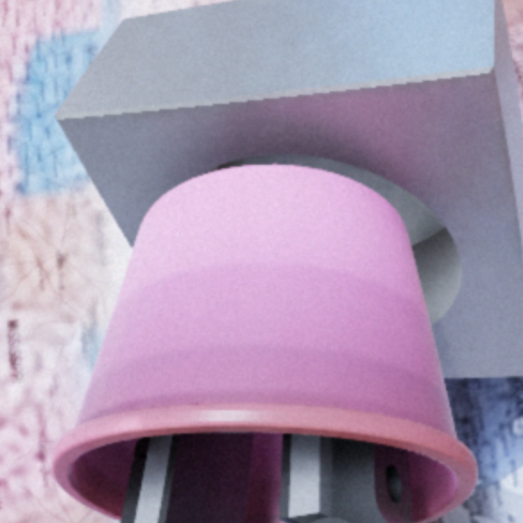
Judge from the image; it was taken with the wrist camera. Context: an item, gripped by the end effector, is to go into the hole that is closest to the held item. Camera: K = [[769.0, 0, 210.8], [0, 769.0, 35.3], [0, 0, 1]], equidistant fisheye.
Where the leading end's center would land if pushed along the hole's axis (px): [281, 226]
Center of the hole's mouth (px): [312, 264]
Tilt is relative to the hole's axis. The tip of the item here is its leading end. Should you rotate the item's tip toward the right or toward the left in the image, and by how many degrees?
Toward the right, 13°
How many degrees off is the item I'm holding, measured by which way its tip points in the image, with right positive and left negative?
-13°
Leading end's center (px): [273, 252]
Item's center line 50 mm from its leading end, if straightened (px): [196, 466]
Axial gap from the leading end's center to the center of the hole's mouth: 7.2 mm
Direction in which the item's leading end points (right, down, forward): [0.08, -0.63, 0.78]
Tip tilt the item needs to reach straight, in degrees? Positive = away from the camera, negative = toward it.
+2°
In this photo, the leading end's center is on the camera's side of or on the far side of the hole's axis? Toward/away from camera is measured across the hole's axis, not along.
Camera's side
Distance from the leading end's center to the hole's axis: 12.9 mm
